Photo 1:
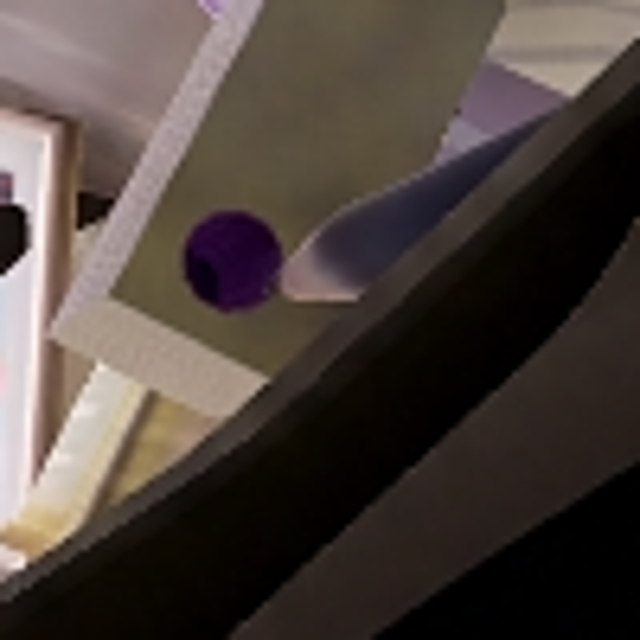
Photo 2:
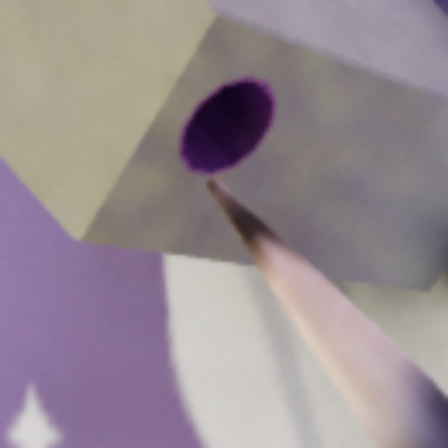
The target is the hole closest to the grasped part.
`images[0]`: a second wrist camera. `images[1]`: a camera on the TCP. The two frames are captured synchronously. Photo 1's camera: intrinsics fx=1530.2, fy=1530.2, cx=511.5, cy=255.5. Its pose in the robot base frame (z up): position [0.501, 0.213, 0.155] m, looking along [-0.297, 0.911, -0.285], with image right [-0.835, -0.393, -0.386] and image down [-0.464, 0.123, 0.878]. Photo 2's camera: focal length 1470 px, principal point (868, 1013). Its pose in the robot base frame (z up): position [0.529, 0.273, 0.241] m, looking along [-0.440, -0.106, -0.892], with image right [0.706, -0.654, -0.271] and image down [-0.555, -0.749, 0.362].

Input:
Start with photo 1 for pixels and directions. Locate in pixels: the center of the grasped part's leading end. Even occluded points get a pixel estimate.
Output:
(269, 290)
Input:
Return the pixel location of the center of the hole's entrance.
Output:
(233, 261)
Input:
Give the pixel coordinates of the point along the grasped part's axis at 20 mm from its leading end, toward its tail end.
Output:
(349, 257)
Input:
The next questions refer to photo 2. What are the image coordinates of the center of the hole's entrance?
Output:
(228, 127)
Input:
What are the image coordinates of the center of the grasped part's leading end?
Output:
(211, 182)
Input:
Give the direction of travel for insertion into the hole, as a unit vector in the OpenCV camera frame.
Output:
[-0.65, -0.75, -0.11]
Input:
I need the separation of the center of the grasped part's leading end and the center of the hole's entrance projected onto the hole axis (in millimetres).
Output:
2
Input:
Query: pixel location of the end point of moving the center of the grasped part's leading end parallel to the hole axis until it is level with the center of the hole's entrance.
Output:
(194, 162)
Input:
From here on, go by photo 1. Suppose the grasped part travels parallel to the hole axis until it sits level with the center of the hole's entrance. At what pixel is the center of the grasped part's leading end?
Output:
(264, 292)
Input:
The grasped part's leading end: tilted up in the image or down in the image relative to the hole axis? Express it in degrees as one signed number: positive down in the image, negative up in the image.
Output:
+1
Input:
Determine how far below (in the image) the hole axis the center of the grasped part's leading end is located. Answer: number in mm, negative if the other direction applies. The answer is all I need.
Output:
+3
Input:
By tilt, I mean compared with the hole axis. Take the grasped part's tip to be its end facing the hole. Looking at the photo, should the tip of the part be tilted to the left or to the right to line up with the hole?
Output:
To the right.
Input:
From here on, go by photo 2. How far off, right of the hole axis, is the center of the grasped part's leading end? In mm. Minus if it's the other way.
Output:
-4
